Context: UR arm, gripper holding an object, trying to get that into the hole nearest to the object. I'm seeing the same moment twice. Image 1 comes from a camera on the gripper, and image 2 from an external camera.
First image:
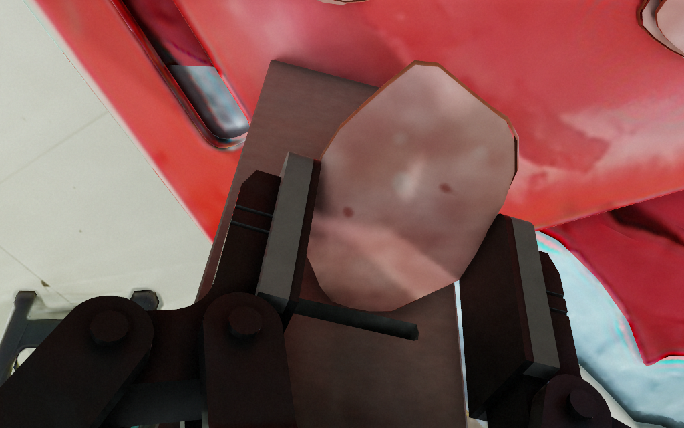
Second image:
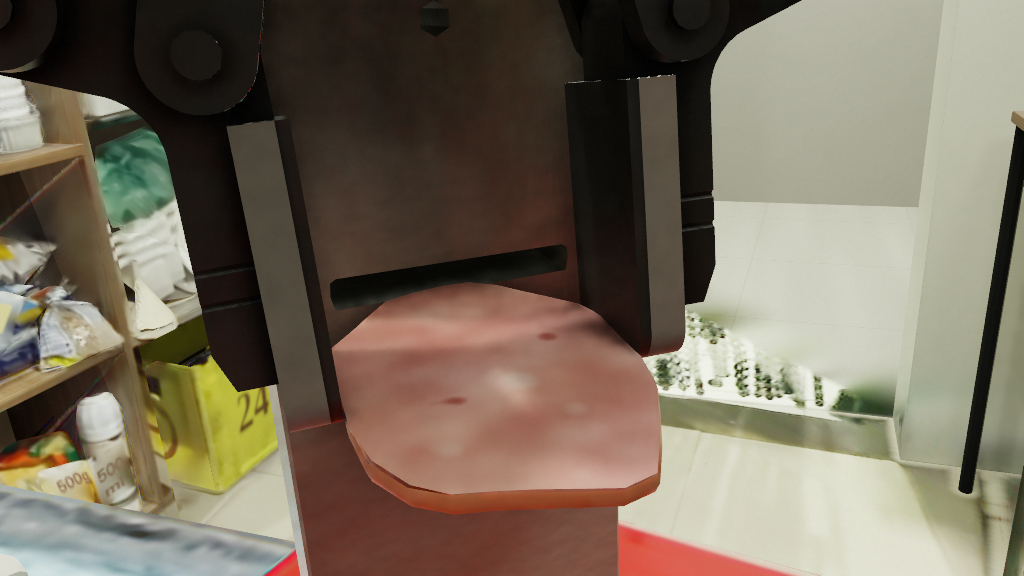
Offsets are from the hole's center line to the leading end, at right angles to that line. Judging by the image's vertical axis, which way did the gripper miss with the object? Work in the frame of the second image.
Down

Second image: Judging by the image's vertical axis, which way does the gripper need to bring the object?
Up

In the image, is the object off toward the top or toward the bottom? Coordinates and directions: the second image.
Bottom

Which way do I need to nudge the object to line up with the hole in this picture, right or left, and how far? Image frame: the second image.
Right, 6.1 mm

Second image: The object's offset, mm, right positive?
-6.1 mm

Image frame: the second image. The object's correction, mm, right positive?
6.1 mm

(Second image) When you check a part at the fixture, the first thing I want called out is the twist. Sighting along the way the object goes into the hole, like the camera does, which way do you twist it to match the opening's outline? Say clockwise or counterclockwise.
clockwise

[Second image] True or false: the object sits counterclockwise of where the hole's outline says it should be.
True.

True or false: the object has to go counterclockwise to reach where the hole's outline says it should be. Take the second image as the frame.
False.

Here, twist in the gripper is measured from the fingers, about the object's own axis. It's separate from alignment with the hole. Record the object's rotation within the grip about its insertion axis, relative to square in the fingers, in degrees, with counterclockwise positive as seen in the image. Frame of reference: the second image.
+2°
